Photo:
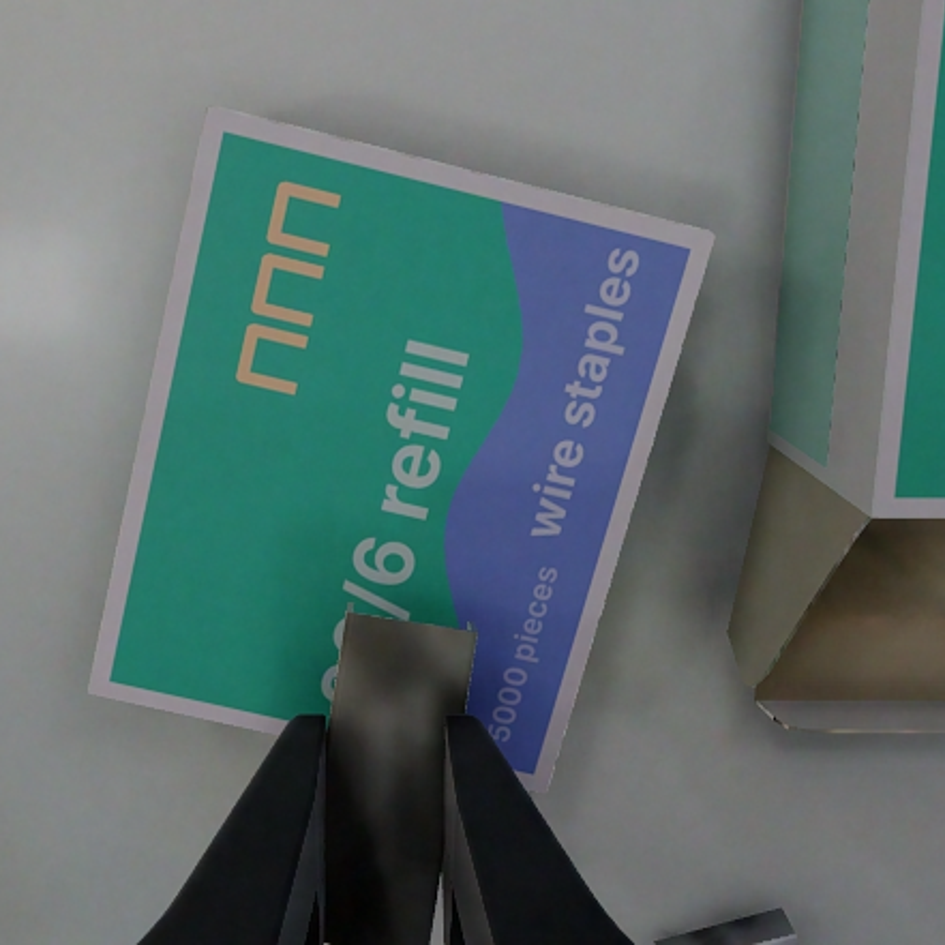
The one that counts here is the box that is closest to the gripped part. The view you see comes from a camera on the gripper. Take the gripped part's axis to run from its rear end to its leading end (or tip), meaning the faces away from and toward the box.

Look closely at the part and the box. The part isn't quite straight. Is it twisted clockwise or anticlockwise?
anticlockwise

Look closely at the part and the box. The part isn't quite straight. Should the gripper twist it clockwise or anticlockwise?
clockwise

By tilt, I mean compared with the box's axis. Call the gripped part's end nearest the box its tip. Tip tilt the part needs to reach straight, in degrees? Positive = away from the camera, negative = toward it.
-13.9°

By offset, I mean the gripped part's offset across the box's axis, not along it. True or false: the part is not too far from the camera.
False

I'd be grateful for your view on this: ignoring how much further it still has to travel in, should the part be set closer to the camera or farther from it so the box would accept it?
closer
